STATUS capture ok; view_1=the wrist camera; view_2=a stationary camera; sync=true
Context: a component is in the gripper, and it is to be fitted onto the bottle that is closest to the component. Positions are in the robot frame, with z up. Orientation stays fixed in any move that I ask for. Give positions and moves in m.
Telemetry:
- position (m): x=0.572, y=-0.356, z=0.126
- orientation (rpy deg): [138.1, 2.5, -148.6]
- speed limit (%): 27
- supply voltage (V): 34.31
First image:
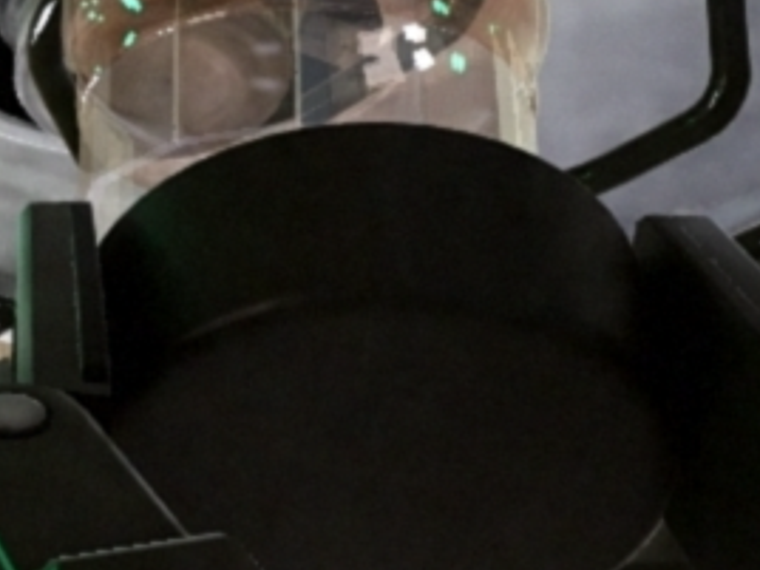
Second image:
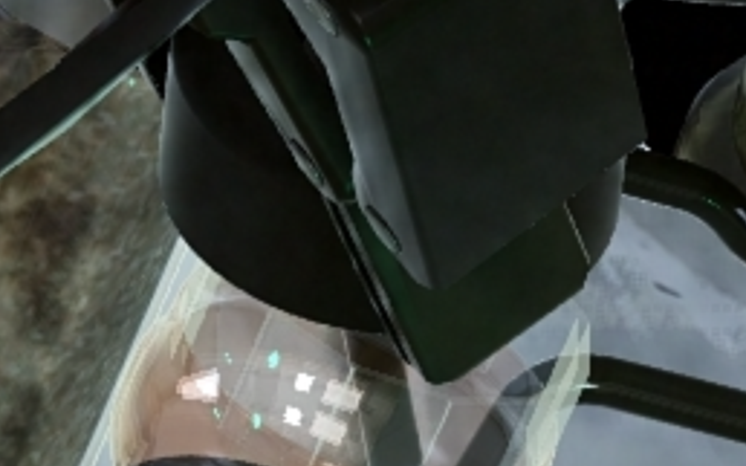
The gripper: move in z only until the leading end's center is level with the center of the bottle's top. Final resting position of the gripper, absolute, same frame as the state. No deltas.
x=0.572, y=-0.356, z=0.115
